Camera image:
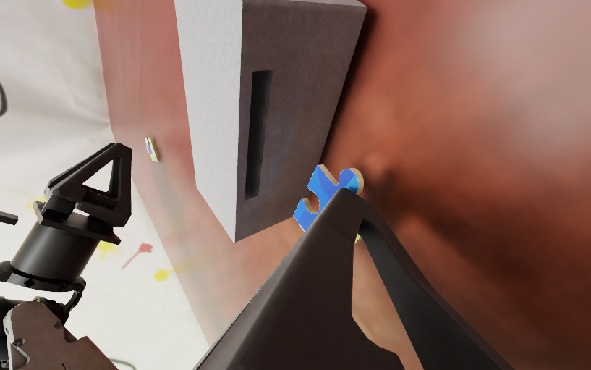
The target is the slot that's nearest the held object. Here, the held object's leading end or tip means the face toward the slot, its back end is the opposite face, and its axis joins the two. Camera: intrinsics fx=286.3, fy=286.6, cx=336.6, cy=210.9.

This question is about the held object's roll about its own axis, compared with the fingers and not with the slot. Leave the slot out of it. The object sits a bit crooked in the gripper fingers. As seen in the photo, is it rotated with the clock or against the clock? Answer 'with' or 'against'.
against
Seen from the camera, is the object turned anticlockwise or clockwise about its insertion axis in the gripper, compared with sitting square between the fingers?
Anticlockwise
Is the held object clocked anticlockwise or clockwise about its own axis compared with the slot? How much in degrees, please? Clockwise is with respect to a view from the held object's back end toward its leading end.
clockwise, 7°
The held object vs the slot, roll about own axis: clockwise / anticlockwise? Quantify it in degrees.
clockwise, 7°
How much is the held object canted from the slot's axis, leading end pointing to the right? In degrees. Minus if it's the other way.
3
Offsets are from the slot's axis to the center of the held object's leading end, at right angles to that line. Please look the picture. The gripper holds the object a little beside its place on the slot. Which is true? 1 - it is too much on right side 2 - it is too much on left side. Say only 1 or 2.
1
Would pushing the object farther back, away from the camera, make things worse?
Yes
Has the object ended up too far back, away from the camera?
Yes
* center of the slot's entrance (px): (256, 147)
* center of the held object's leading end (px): (306, 191)
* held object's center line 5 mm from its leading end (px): (313, 200)
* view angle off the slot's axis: 50°
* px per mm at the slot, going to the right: 3.0
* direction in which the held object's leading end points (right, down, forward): [-0.58, -0.74, 0.35]
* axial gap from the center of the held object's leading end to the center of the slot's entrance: 14.2 mm
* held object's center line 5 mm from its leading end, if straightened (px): (314, 200)
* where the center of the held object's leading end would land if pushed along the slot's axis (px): (286, 168)
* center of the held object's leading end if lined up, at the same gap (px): (279, 174)
